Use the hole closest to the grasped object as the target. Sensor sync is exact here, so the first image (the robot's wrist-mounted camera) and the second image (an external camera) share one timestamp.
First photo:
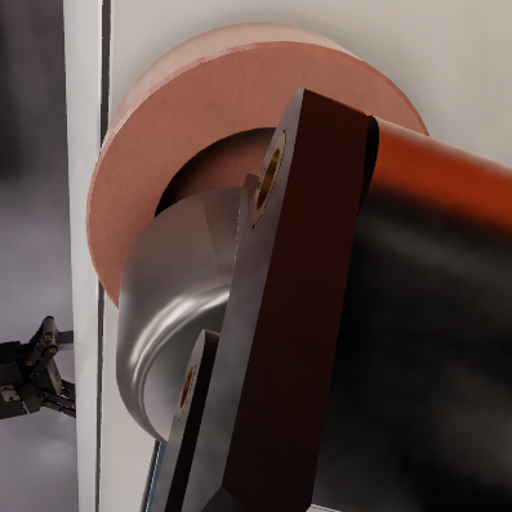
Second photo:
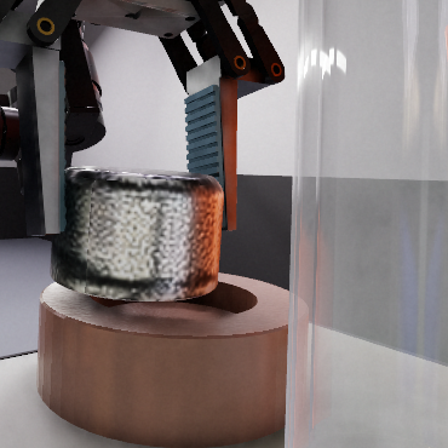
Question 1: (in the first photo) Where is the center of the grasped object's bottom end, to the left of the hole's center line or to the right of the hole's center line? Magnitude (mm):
left, 12 mm

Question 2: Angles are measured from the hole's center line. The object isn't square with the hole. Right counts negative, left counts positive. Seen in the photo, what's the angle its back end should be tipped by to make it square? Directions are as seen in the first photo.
3°

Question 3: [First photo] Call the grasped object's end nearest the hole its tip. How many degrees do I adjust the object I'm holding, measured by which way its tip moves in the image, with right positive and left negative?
3°

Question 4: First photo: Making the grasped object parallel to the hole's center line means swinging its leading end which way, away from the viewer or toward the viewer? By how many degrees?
away, 1°

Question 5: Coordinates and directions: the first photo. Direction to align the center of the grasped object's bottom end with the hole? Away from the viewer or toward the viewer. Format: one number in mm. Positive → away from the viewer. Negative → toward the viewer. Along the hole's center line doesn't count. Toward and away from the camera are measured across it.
-9
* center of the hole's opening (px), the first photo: (263, 242)
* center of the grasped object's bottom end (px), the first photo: (230, 288)
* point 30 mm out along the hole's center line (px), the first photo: (282, 305)
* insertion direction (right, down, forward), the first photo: [-0.08, -0.65, 0.76]
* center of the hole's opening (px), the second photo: (172, 293)
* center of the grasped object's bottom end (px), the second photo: (134, 276)
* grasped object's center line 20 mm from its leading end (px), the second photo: (137, 225)
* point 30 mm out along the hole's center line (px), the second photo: (175, 216)
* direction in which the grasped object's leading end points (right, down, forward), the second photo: [-0.07, 1.00, 0.03]
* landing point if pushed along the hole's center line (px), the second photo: (133, 292)
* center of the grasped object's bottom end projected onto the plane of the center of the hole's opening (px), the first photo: (228, 277)
